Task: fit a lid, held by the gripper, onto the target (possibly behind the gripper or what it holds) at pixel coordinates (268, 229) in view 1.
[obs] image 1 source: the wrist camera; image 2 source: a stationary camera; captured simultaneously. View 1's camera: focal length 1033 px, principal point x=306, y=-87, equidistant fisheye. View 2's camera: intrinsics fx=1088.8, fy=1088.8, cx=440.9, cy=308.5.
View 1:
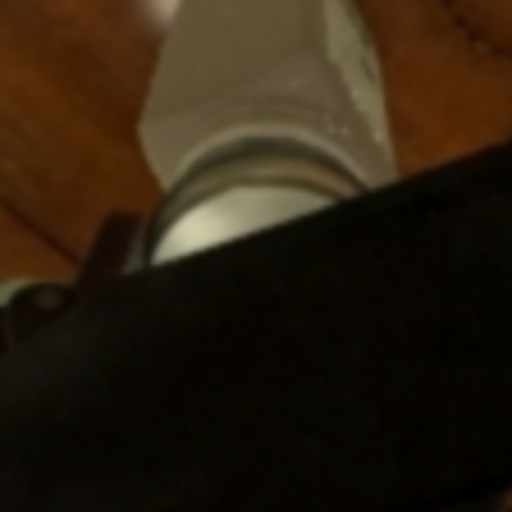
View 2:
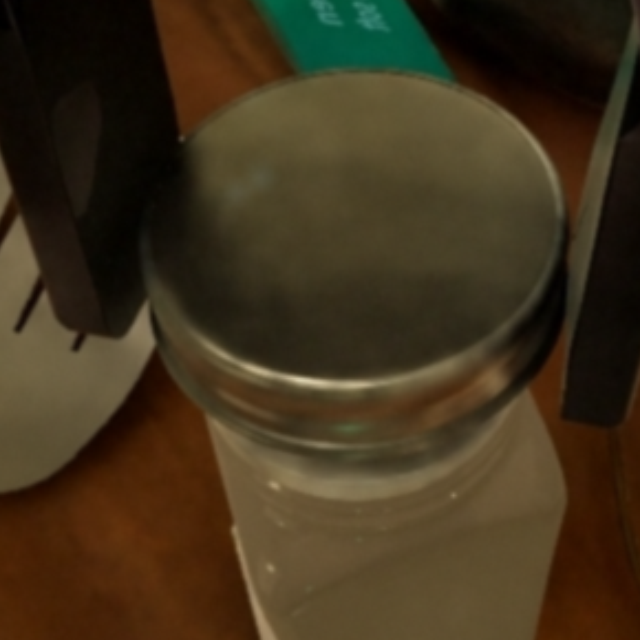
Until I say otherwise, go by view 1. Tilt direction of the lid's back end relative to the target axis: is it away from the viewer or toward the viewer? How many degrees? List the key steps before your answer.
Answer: If it were straight, the lid would be seen about 34° from end-on
It's seen about 31° from end-on
Its back end leans 34 - 31 = 3° toward the viewer, so its leading end points away from the viewer
Final answer: Toward, 3°
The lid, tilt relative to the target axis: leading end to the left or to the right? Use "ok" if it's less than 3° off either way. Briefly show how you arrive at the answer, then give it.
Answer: Leading end at x=271, y=262
10 mm back along its center line: x=269, y=292
If it were straight, that would be at x=270, y=295
The difference has a component of 0.8 px to the left
At about 6.07 px/mm, that's 0.8 / 6.07 = 0.1 mm
Its back end leans asin(0.1 / 10) = 1° that way, so its leading end points to the right
Final answer: ok
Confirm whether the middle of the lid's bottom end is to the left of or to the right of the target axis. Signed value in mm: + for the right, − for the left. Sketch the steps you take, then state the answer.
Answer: Leading end at x=271, y=262, target at x=268, y=229
Gap along the axis ≈ 10.3 mm
Pushed straight on, it lands at x=271, y=230
Its miss has a component of 3.6 px to the right
Scale that way ≈ 5.49 px/mm
Offset = 3.6 / 5.49 = 0.7 mm
Final answer: +0.7
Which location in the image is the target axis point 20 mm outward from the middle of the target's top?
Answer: x=266, y=292
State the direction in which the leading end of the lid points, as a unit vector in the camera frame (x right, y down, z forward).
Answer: [-0.01, -0.20, 0.98]
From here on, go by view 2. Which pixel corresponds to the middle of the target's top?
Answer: x=361, y=325
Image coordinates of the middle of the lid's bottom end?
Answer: x=360, y=278
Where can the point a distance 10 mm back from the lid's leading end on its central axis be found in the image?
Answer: x=354, y=217
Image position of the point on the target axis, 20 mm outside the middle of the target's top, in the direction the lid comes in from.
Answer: x=349, y=220
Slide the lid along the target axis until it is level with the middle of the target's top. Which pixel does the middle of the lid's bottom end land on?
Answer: x=366, y=328
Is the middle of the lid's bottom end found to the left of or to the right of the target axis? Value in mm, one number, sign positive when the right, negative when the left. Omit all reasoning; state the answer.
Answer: +0.5
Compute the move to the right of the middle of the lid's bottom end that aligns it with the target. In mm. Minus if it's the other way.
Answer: -0.5
